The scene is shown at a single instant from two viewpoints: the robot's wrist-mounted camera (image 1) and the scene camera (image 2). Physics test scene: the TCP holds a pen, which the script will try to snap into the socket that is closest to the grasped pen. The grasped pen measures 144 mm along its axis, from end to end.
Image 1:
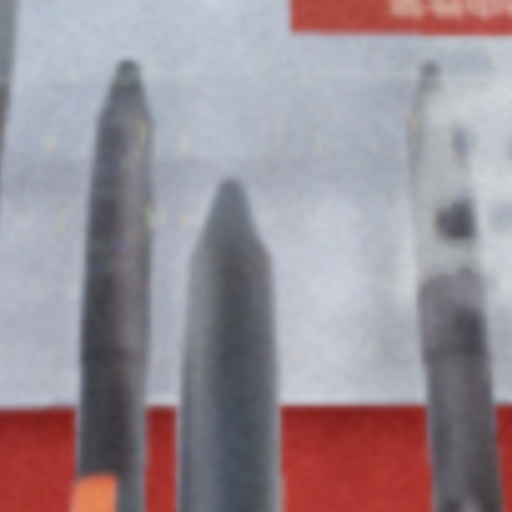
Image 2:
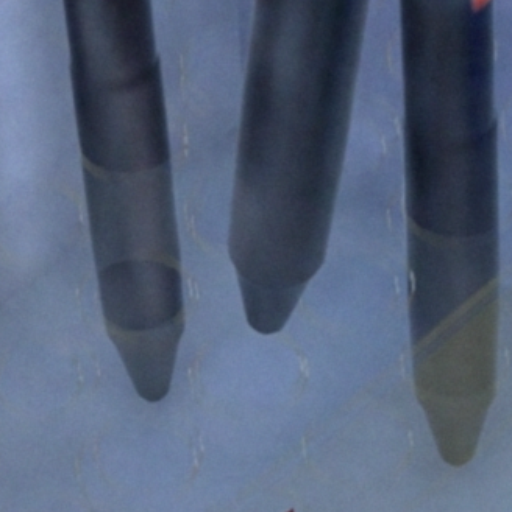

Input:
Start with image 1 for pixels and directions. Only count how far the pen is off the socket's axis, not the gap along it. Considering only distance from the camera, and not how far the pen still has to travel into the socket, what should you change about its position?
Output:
Move it farther from the camera

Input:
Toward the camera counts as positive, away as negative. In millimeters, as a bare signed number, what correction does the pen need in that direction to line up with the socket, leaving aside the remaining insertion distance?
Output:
-2.5

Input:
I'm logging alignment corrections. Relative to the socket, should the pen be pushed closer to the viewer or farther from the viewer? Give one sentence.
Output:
It should be pushed farther from the viewer.

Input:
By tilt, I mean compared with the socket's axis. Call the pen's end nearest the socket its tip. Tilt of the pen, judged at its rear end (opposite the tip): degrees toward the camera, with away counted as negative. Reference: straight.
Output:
6.9°

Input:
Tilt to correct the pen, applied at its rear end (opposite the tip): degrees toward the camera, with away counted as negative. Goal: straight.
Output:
-6.9°
